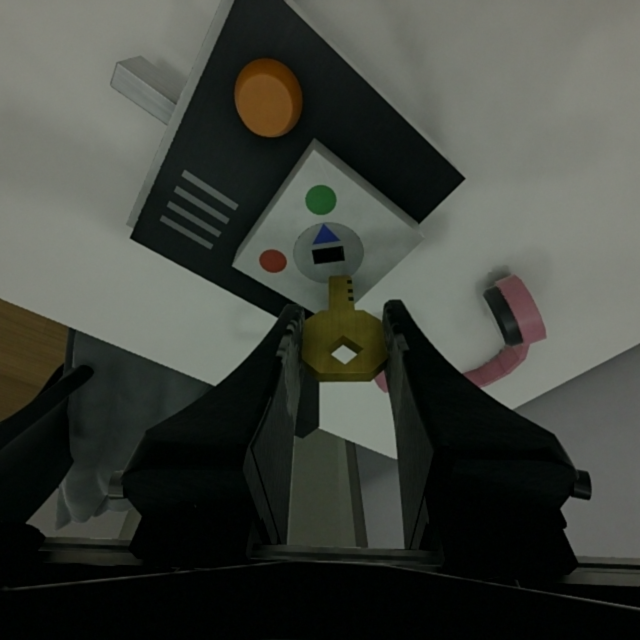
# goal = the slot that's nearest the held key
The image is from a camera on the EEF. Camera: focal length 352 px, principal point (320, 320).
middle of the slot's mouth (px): (328, 255)
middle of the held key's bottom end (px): (339, 277)
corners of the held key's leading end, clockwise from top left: (328, 274), (350, 274), (349, 279), (329, 280)
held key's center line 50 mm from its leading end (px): (344, 368)
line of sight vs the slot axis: 31.5°
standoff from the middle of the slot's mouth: 5 mm
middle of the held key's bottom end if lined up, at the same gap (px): (328, 262)
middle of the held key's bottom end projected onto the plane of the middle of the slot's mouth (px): (339, 269)
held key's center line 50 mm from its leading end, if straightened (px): (345, 367)
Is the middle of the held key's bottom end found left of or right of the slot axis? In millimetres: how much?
right, 4 mm
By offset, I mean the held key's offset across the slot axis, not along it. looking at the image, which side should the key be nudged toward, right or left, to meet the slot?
left
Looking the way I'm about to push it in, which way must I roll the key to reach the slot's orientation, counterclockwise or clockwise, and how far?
Counterclockwise, 7.1°.
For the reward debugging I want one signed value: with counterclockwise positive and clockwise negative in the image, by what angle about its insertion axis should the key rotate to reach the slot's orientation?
7.1°
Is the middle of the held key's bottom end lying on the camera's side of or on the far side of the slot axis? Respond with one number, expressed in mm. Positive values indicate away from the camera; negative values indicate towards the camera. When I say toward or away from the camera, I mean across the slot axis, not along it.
8
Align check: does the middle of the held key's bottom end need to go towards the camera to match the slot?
yes
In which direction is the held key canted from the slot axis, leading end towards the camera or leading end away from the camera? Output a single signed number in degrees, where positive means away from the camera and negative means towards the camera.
-0.5
